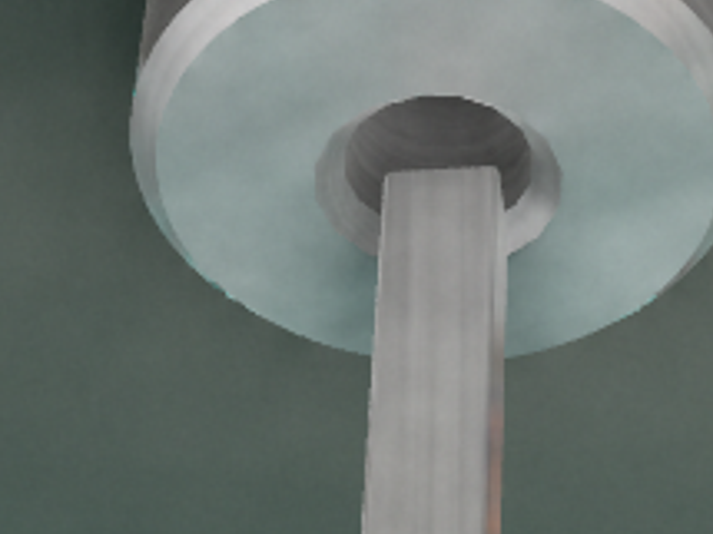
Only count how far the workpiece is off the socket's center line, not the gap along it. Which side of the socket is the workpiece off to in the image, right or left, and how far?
Right, 0.7 mm
